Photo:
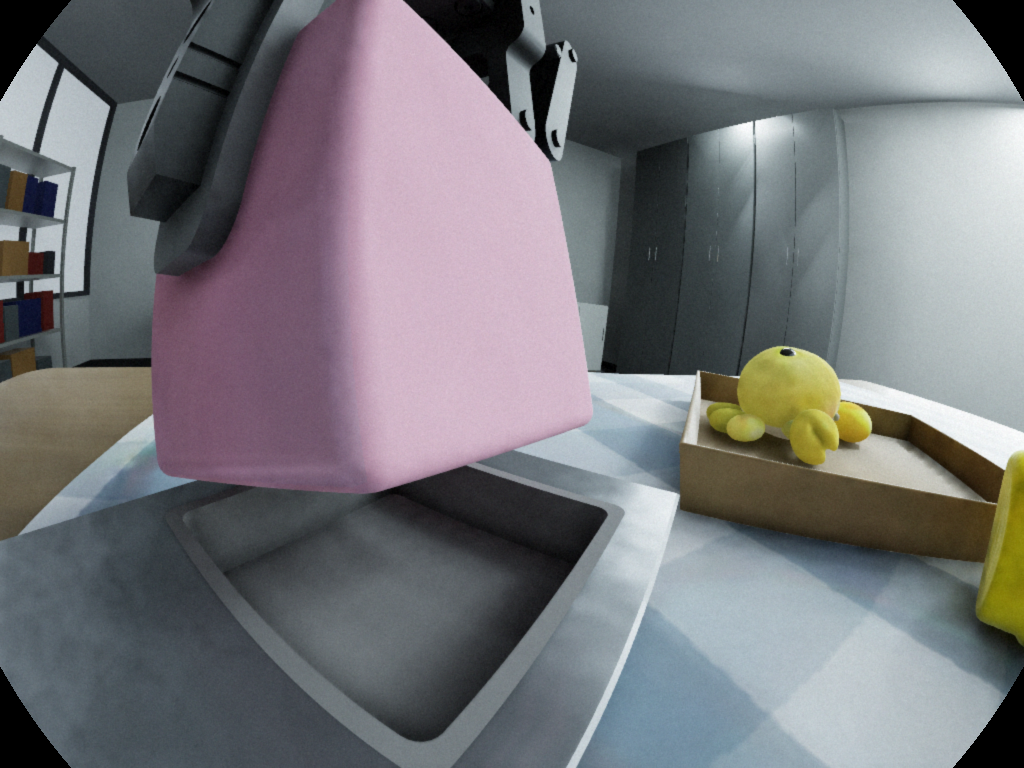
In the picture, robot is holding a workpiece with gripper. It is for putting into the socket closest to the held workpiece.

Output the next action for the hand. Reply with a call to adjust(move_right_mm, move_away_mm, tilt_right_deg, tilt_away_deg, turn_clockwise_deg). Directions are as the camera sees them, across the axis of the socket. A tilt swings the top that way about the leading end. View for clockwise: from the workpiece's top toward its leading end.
adjust(2.7, -0.2, 7, -20, 3)
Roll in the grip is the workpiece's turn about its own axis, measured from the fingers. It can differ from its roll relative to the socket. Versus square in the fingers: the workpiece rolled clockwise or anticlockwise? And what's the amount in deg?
anticlockwise, 1.1 degrees
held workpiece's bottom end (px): (376, 456)
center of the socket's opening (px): (396, 525)
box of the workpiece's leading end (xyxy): [158, 423, 596, 502]
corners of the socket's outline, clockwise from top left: (178, 514), (392, 439), (611, 510), (425, 752)
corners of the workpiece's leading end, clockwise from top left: (158, 477), (377, 445), (596, 423), (370, 502)
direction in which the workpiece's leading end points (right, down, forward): [0.13, 0.99, -0.07]
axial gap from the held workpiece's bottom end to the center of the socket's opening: 1.1 cm
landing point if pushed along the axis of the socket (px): (378, 525)
